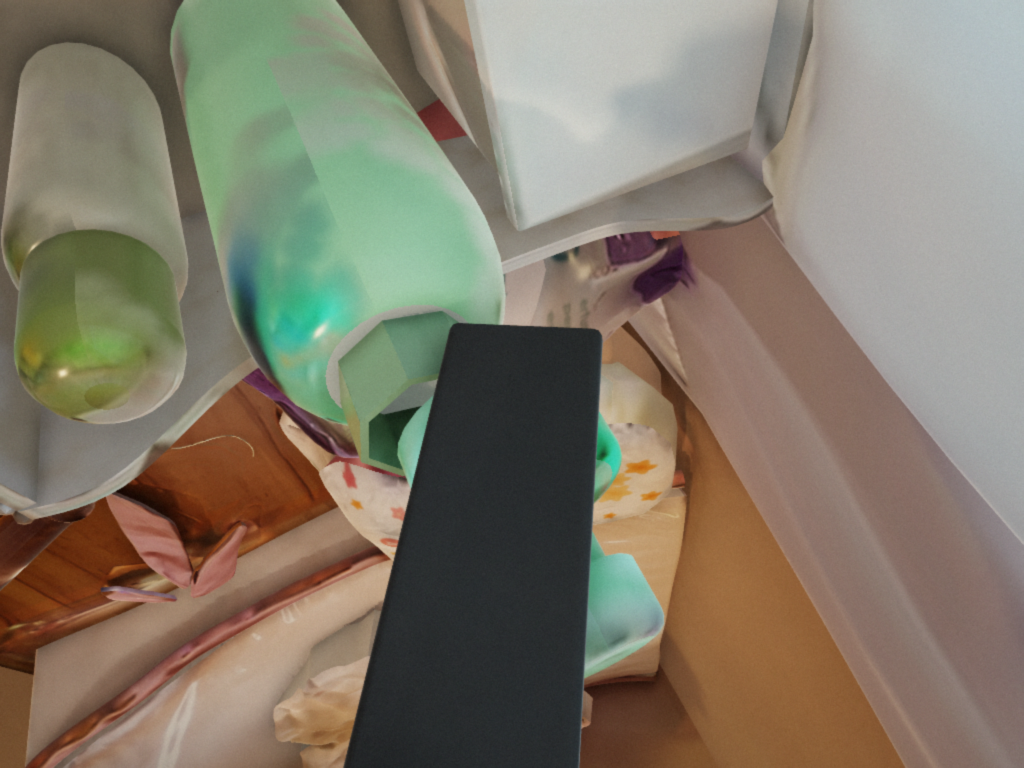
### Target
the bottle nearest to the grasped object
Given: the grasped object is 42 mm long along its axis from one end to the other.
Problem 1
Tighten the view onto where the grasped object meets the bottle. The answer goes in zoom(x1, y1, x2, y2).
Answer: zoom(190, 230, 690, 730)
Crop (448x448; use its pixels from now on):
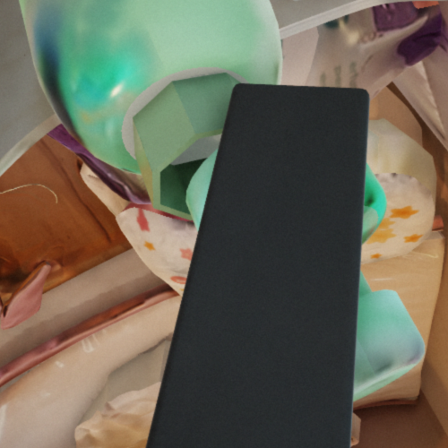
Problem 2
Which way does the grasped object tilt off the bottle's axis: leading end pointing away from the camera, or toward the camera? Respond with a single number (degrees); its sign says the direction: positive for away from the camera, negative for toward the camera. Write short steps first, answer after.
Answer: If it were straight, the grasped object would be seen about 57° from end-on
It's seen about 61° from end-on
Its tail end leans 61 - 57 = 4° away from the camera, so its leading end points toward the camera
Final answer: -4
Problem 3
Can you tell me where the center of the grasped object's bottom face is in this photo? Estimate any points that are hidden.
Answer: [268, 170]
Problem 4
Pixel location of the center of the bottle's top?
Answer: [220, 174]
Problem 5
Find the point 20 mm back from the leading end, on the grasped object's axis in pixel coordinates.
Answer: [314, 260]
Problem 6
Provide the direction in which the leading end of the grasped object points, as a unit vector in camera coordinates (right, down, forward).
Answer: [-0.41, -0.75, 0.51]
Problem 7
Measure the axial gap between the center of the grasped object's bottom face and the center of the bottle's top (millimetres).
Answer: 3.8
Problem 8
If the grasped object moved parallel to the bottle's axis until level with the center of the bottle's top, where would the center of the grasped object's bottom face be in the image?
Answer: [261, 156]
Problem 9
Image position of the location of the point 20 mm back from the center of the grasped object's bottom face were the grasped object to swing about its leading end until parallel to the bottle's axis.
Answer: [314, 256]
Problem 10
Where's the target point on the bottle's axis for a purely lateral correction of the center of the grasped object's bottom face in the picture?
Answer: [226, 189]
